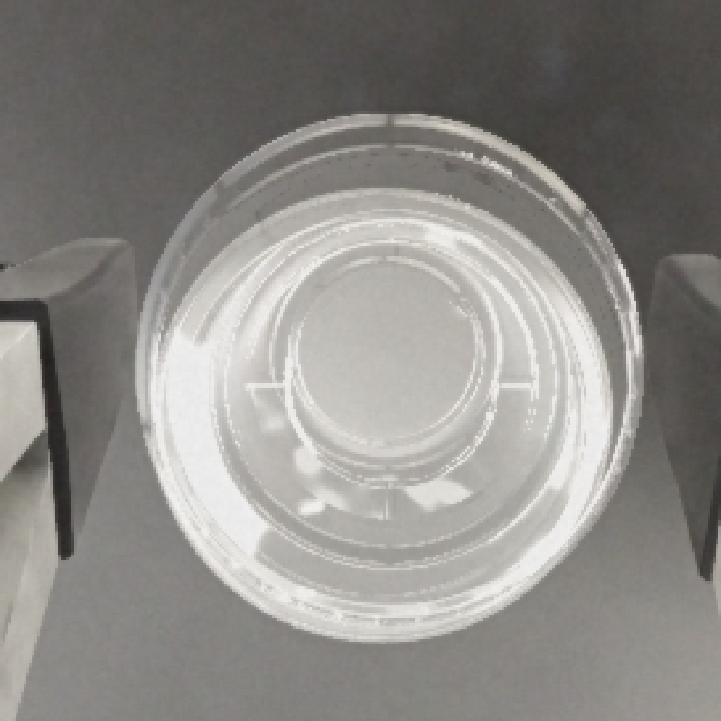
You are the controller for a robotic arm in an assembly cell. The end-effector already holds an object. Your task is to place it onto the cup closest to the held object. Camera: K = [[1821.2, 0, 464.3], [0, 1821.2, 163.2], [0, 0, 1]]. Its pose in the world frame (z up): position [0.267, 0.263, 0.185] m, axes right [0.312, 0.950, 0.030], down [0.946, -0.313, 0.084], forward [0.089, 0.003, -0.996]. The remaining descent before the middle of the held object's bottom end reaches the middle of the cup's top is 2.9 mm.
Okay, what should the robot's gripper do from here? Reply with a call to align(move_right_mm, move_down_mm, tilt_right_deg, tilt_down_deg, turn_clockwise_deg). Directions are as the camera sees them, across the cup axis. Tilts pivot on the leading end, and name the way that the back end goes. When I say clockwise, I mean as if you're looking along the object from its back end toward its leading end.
align(-0.9, 5.2, 0, 1, 0)
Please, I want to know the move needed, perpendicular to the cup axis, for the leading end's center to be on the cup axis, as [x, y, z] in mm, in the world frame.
[4.7, -2.5, 0.0]
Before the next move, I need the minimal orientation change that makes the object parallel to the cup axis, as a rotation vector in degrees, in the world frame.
[0, 1, 0]
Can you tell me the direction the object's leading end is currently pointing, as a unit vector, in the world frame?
[0.02, -0.01, -1.00]
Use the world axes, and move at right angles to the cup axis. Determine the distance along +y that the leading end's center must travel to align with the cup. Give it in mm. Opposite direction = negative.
-2.5
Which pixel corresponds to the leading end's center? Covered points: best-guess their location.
(390, 371)
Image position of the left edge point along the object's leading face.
(129, 373)
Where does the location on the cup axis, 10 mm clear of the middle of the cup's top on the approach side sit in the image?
(380, 445)
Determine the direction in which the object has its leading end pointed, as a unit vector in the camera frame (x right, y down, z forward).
[-0.03, -0.07, 1.00]
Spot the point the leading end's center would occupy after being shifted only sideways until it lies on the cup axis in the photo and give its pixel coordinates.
(381, 427)
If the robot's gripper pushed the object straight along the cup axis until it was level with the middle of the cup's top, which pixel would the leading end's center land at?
(391, 365)
